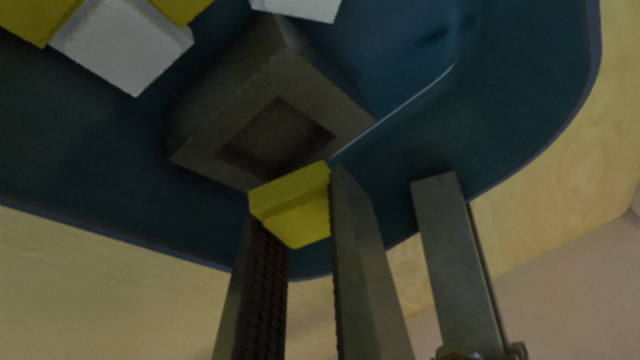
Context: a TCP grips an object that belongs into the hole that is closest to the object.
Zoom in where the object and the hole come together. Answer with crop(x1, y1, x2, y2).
crop(130, 40, 380, 290)
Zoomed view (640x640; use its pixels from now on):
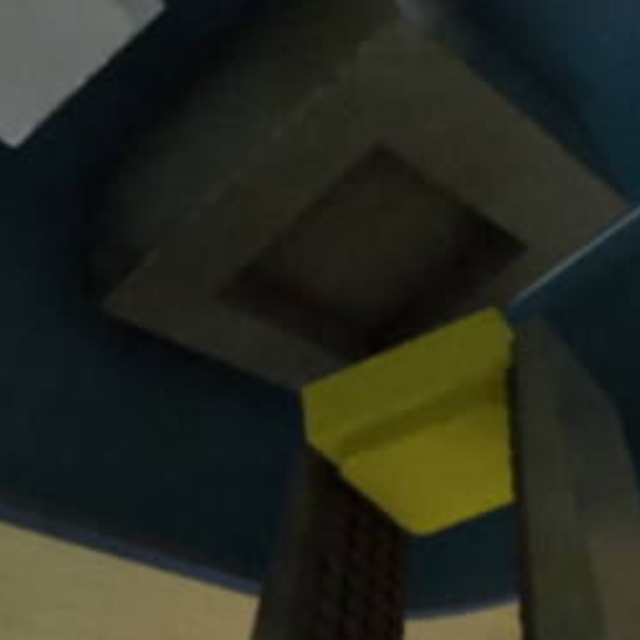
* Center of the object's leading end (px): [441, 398]
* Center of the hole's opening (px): [376, 271]
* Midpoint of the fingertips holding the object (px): [453, 439]
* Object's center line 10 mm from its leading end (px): [451, 452]
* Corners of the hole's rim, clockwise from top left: [210, 297], [377, 140], [530, 247], [376, 374]
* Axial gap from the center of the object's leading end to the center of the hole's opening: 20 mm
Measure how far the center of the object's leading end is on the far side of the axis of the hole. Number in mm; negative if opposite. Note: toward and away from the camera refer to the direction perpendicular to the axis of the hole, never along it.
10
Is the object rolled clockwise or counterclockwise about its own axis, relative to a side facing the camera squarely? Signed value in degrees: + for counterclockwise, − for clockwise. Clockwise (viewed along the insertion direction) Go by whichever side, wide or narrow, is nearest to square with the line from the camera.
19
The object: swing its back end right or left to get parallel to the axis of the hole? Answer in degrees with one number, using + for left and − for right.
-7
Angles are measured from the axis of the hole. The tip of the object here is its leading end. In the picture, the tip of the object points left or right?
right
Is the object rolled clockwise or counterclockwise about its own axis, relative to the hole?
Clockwise
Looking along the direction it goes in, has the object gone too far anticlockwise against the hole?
No
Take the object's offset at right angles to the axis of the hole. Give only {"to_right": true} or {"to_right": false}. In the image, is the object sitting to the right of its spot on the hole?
{"to_right": true}
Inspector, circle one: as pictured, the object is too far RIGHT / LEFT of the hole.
Right
